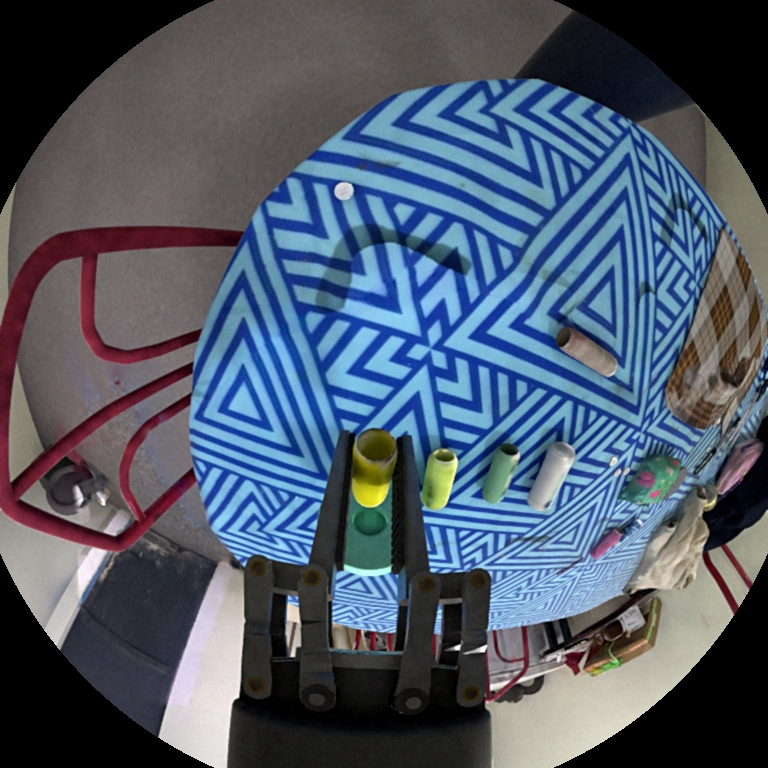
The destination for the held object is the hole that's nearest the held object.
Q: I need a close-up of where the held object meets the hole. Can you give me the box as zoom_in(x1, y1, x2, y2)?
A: zoom_in(280, 400, 440, 560)
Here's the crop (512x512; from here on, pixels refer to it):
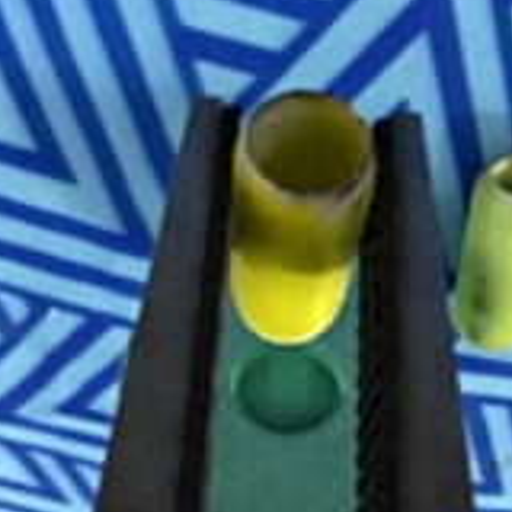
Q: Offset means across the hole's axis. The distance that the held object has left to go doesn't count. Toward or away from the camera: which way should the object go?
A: Toward the camera
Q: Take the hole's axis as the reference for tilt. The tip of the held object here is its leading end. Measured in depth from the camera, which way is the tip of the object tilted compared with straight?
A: Away from the camera
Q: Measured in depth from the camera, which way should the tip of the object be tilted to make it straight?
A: Toward the camera
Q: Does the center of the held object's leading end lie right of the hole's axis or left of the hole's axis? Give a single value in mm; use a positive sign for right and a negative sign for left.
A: -0.2
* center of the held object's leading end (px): (286, 299)
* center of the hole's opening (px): (287, 382)
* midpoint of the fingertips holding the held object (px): (302, 157)
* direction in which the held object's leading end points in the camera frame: [-0.09, 0.70, 0.71]
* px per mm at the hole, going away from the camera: 4.1
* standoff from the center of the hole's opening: 35.3 mm
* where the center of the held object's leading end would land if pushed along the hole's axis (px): (286, 369)
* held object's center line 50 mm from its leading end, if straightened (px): (286, 145)
